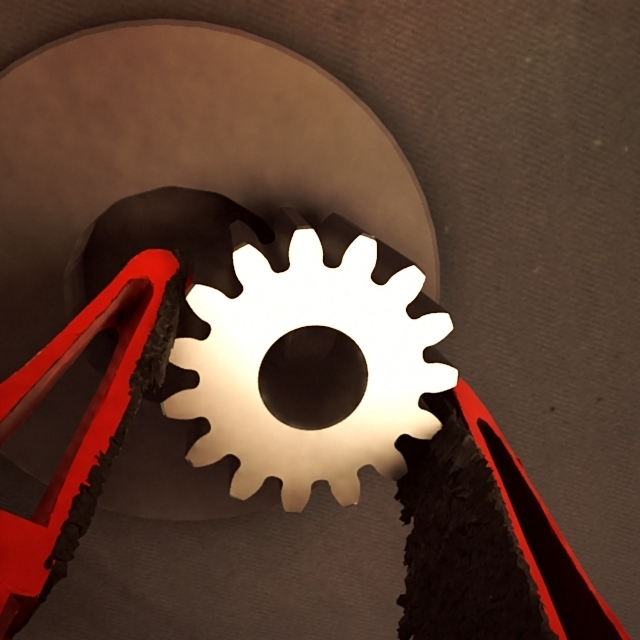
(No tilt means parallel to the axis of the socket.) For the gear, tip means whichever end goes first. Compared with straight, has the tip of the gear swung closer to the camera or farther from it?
farther
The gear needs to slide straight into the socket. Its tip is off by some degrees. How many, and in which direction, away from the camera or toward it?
6 degrees, away from the camera.
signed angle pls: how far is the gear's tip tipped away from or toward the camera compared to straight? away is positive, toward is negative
+6°
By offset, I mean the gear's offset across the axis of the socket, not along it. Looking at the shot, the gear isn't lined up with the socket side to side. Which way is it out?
Right
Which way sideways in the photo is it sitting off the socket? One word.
right
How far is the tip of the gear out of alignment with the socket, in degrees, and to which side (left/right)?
3 degrees, left
